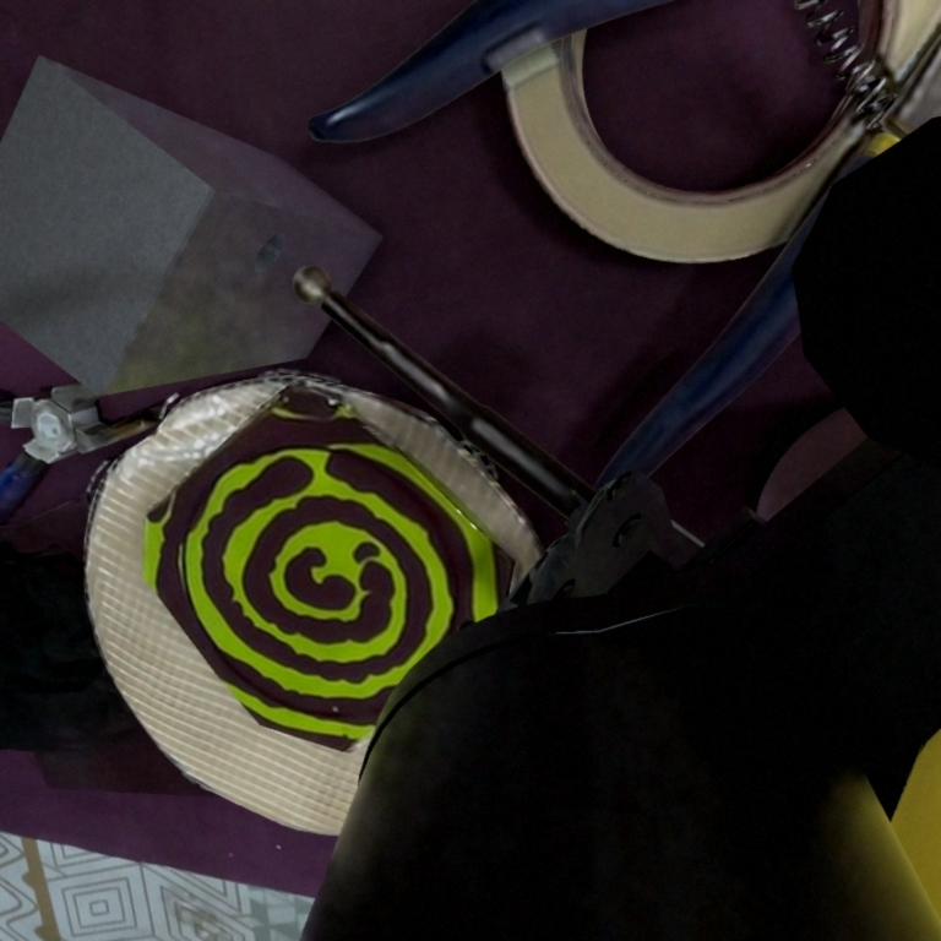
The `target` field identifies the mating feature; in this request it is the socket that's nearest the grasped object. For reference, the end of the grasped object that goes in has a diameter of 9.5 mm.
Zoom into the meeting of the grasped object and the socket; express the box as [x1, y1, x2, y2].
[250, 170, 440, 360]
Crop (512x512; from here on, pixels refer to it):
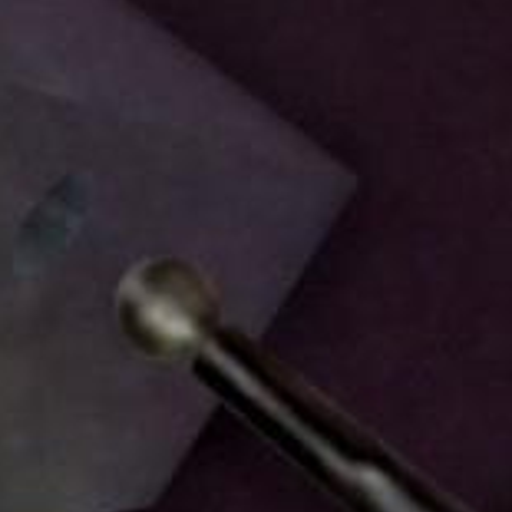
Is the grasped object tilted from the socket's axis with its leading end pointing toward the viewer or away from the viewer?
Toward
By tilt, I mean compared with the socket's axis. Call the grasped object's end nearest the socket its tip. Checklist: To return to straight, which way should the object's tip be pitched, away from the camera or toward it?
The tip should be pitched 5° away from the camera.
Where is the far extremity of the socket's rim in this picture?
[73, 239]
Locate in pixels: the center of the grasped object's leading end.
[127, 276]
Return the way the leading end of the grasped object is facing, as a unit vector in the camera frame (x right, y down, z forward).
[-0.78, -0.62, -0.07]
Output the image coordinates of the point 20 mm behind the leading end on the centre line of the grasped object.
[297, 413]
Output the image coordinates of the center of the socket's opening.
[53, 223]
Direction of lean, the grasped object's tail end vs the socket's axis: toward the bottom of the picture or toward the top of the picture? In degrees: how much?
1° down
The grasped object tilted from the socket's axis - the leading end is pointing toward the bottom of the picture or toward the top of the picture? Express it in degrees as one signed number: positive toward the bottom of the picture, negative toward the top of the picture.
-1
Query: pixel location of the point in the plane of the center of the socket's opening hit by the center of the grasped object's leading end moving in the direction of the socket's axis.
[66, 228]
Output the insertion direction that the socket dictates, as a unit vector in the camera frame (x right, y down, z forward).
[-0.79, -0.61, 0.02]
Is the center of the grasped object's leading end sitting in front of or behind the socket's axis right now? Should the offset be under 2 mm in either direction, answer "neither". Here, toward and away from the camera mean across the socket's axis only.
Behind
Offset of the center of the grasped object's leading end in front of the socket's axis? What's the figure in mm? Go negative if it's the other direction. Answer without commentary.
-2.9
